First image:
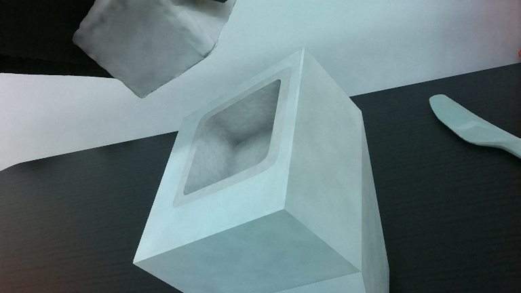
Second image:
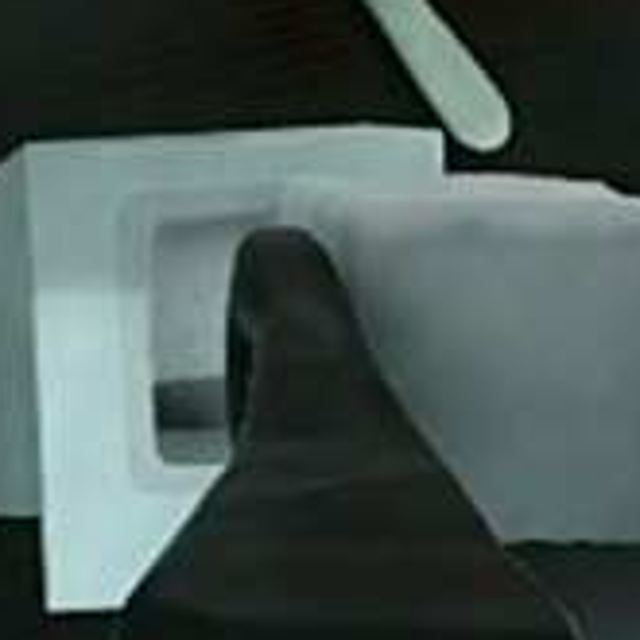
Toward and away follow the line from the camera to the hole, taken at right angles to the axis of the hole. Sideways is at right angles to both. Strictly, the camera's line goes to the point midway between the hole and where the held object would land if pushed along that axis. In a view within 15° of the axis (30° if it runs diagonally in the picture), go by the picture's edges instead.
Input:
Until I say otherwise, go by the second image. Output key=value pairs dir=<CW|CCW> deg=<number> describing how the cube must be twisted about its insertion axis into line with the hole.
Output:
dir=CCW deg=3

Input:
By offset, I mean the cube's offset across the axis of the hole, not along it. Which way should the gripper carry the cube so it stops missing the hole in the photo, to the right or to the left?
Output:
It should carry it to the left.

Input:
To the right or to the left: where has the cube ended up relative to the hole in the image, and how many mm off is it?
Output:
To the right, 10 mm

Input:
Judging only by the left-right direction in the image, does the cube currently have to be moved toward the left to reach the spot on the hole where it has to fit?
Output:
Yes

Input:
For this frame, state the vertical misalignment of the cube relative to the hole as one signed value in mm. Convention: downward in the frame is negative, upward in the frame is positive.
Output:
+9 mm
